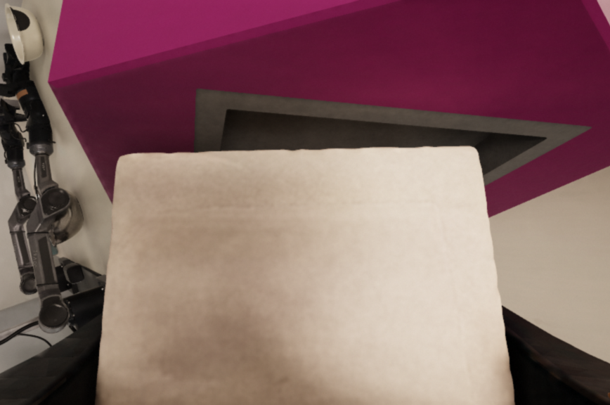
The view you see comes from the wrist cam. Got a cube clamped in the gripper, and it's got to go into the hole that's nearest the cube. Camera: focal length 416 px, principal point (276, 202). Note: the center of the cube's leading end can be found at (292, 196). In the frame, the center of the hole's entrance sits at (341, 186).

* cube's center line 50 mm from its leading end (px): (298, 366)
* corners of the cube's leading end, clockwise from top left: (116, 152), (479, 143), (389, 220), (192, 224)
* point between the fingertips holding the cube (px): (298, 307)
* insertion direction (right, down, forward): [-0.02, -0.95, 0.32]
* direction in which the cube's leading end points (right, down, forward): [-0.02, -0.97, 0.25]
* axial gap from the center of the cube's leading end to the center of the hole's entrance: 4 mm
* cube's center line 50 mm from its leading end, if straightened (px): (298, 367)
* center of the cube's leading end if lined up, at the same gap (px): (342, 198)
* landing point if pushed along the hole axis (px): (292, 184)
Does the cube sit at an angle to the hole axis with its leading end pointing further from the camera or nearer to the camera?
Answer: nearer
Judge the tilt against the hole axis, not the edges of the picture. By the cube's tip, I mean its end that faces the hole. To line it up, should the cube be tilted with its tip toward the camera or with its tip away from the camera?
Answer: Tilt it 4° with its tip away from the camera.
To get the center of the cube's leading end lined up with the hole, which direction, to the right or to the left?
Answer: right
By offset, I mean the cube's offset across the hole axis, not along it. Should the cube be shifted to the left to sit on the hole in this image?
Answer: No
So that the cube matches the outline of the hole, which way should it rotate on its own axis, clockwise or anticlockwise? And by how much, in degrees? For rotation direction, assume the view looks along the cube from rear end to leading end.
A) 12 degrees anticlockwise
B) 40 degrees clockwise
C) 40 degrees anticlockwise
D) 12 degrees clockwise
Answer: D
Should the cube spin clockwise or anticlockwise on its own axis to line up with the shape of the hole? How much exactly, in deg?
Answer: clockwise, 12 degrees
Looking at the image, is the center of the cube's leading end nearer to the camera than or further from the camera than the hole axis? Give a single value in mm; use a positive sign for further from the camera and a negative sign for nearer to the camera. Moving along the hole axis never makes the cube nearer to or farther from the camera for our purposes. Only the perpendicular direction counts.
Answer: -4
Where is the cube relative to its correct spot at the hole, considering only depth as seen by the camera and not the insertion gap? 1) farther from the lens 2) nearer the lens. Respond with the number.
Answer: 2
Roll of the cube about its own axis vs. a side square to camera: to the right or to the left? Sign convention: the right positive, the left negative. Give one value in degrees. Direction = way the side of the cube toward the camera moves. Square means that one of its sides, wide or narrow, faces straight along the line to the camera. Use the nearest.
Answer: 2
